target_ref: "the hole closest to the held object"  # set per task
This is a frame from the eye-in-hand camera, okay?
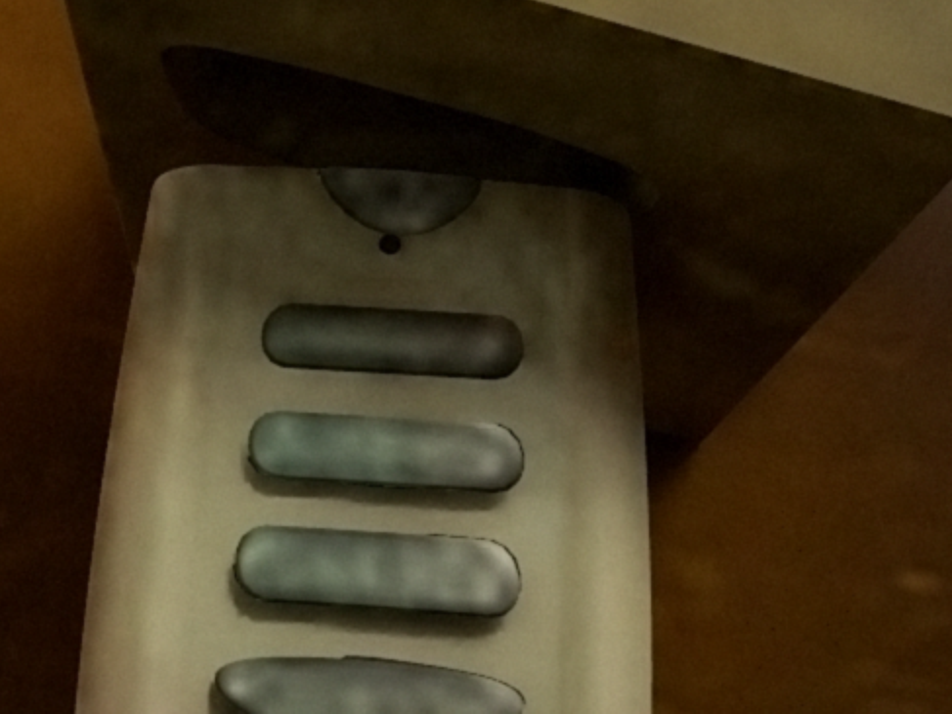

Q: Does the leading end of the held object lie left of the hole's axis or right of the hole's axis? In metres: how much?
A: 0.0003 m right

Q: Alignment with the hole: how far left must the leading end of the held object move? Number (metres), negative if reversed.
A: 0.0003

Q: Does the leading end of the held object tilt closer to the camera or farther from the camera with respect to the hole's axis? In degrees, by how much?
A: 2° farther

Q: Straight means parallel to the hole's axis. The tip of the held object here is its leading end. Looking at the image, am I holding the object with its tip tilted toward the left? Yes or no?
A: Yes

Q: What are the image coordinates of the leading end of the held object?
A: (389, 205)

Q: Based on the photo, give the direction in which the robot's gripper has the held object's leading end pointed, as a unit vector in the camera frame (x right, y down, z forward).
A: [0.04, -0.90, 0.43]

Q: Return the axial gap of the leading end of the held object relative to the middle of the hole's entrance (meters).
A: 0.0065

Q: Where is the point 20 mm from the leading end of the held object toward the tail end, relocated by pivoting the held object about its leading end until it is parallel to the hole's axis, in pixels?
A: (333, 385)

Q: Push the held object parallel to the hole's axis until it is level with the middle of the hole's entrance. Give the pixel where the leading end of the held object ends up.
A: (406, 151)
